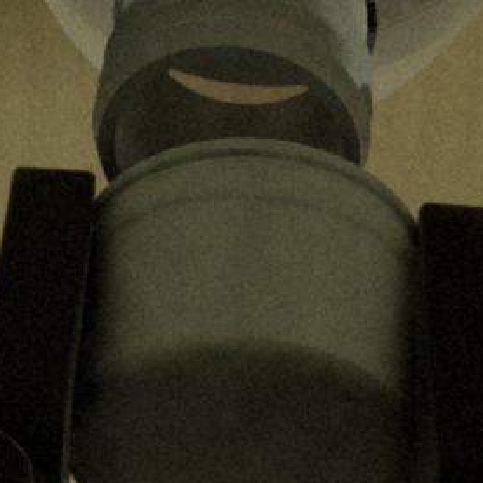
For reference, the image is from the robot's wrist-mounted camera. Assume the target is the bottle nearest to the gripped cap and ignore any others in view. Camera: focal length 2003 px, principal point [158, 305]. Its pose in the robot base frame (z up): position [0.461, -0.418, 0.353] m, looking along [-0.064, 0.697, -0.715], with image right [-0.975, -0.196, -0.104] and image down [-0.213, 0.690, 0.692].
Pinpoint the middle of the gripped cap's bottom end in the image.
[250, 257]
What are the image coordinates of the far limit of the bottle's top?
[217, 249]
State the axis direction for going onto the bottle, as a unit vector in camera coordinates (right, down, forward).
[0.10, -0.69, 0.71]
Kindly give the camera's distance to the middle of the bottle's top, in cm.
19.1 cm
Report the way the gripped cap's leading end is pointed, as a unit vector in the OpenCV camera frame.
[0.07, -0.76, 0.64]
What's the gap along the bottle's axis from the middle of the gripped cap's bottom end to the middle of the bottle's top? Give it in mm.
9 mm
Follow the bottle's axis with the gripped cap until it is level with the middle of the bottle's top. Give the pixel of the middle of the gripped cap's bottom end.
[257, 191]
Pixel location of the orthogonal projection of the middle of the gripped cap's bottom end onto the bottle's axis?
[220, 218]
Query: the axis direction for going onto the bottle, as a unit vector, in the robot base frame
[0.00, 0.00, -1.00]
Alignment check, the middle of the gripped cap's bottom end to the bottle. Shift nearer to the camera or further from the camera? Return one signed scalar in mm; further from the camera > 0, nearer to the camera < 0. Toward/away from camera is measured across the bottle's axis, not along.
-5
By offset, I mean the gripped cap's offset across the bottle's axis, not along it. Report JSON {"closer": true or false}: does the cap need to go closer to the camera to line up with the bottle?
{"closer": true}
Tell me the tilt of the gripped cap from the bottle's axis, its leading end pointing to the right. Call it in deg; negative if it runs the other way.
-2.3
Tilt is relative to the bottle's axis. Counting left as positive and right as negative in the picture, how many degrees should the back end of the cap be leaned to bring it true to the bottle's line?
2.3°
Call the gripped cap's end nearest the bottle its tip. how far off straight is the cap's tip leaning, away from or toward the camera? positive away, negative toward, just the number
-5.8°
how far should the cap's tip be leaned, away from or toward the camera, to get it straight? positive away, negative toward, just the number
+5.8°
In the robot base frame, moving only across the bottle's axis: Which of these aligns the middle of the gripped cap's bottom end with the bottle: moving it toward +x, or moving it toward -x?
+x
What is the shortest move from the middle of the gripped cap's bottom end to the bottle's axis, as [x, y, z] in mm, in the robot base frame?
[3.8, -4.0, 0.0]
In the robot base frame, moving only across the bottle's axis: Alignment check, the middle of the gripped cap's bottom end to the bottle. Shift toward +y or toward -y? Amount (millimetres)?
-y, 4 mm
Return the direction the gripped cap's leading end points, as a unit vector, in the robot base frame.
[0.05, -0.09, -0.99]
